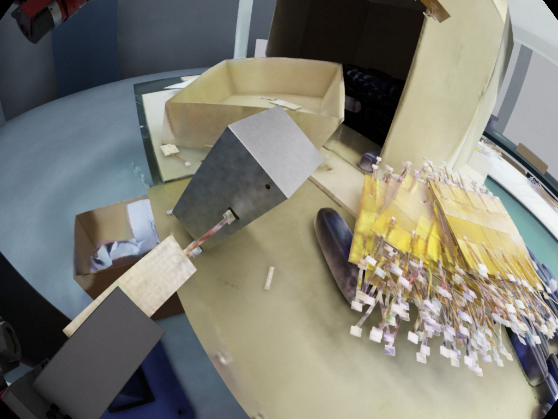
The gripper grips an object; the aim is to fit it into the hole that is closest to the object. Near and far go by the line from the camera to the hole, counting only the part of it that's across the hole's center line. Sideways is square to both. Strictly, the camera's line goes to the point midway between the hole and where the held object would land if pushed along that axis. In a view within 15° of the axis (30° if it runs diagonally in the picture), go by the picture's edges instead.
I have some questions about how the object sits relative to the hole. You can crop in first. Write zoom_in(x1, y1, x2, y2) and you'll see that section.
zoom_in(170, 170, 270, 270)
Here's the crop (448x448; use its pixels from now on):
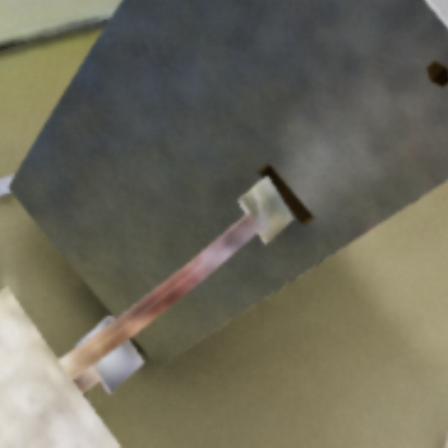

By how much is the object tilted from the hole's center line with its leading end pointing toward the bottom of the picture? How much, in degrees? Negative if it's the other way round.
1.2

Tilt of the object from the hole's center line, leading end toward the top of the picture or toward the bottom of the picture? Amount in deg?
1.2° down

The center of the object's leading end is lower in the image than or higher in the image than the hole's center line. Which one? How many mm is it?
0.3 mm higher

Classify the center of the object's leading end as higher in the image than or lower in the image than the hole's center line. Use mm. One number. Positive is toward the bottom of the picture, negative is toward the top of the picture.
-0.3

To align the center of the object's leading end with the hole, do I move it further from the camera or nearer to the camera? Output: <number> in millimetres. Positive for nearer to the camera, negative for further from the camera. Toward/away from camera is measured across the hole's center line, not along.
0.2

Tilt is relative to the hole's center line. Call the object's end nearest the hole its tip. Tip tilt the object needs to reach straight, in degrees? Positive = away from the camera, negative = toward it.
-5.0°

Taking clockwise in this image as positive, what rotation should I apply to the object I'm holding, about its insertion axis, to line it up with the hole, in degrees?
-13.5°

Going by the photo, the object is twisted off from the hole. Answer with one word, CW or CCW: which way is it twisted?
CW

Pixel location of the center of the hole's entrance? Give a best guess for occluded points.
(286,194)

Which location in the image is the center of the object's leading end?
(279,198)

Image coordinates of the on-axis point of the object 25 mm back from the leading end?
(162,297)

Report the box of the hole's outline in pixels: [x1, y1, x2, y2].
[260, 165, 312, 223]

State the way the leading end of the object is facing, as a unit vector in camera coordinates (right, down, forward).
[0.46, -0.48, 0.75]

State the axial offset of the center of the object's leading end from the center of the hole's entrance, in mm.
1.1

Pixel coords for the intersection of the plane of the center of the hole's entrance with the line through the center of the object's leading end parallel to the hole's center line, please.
(284,193)

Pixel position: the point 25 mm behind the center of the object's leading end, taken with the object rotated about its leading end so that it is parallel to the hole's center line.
(158,306)
